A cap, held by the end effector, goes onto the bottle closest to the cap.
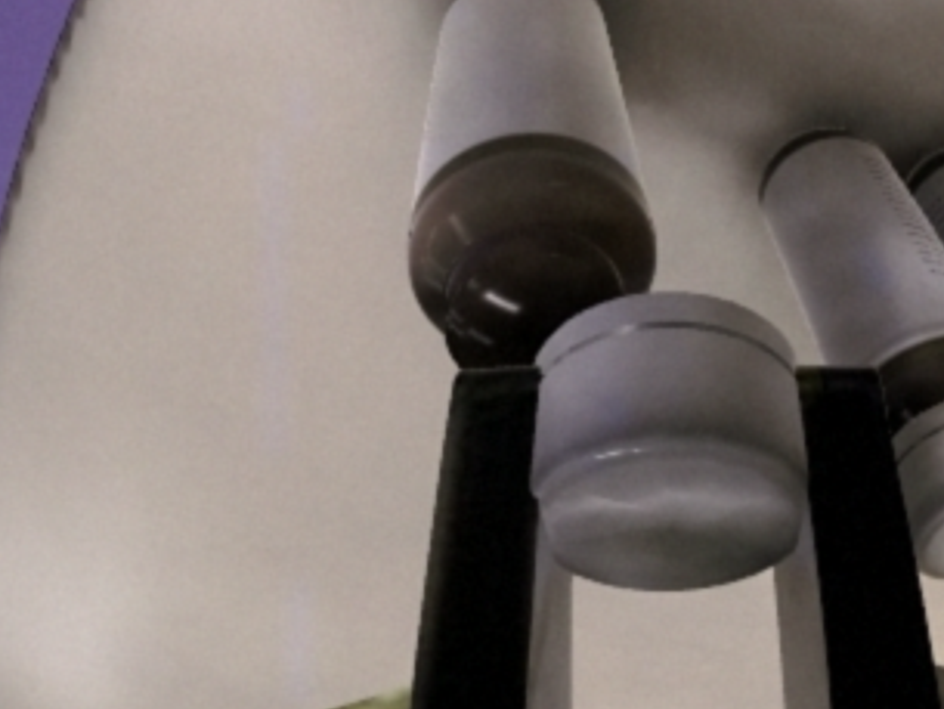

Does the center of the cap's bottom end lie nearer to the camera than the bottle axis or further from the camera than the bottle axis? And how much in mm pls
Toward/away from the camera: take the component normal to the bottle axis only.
0 mm
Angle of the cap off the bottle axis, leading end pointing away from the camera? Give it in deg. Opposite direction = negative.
-3
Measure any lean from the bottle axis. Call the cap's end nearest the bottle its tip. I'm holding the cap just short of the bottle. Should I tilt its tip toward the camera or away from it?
Away from the camera.
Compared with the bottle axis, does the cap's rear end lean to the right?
no
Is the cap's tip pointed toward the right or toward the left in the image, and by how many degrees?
Toward the right, 7°
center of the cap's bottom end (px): [665, 385]
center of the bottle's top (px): [536, 333]
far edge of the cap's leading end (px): [669, 462]
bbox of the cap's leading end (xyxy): [531, 288, 799, 461]
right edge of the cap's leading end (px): [798, 380]
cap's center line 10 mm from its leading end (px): [669, 489]
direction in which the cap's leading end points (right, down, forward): [-0.01, -0.80, 0.60]
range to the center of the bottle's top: 7.6 cm
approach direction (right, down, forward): [-0.12, -0.75, 0.65]
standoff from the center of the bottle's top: 9 mm
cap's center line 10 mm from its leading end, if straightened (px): [685, 483]
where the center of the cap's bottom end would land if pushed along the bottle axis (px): [651, 314]
